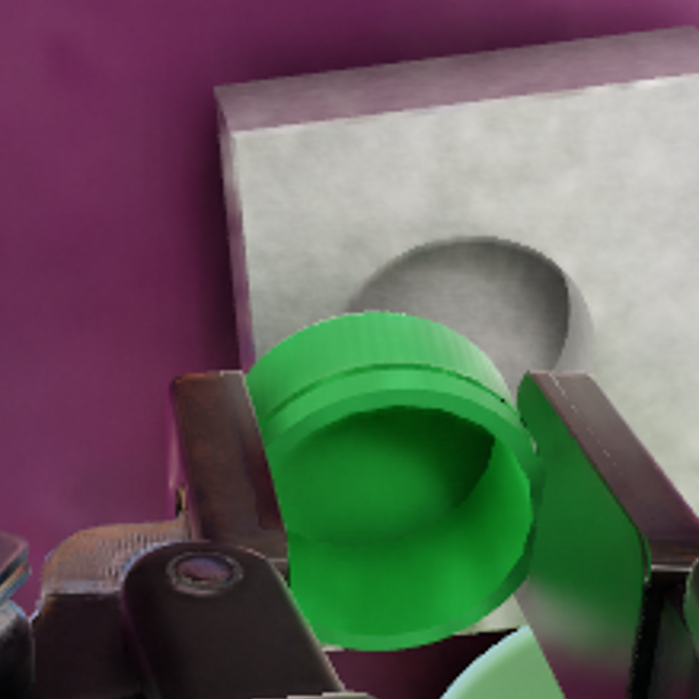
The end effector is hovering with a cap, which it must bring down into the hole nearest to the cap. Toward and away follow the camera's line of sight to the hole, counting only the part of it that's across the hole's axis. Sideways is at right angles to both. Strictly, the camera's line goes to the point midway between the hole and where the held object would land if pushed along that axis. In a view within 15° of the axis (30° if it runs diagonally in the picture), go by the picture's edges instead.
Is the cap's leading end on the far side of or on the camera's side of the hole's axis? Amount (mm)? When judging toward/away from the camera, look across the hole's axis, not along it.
Camera's side, 7 mm

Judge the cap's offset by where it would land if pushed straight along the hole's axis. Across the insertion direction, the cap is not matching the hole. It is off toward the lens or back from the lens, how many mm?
Toward the lens, 7 mm.

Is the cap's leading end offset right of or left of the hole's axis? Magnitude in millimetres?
Left, 12 mm

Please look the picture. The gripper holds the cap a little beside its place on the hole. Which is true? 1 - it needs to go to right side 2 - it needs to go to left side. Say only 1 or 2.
1

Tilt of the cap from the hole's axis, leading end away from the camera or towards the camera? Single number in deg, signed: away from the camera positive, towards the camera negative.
-4

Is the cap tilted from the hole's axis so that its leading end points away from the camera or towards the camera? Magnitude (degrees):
Towards, 4°

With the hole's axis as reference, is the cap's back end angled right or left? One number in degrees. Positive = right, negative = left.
-3

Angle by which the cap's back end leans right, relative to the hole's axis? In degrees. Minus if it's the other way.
-3
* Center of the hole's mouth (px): (459, 362)
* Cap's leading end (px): (362, 429)
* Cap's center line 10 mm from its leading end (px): (379, 486)
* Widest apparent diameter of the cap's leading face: 287 px
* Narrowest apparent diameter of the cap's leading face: 236 px
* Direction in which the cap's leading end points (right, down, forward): [-0.01, -0.49, 0.87]
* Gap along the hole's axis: 18 mm
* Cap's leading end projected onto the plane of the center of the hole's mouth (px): (333, 352)
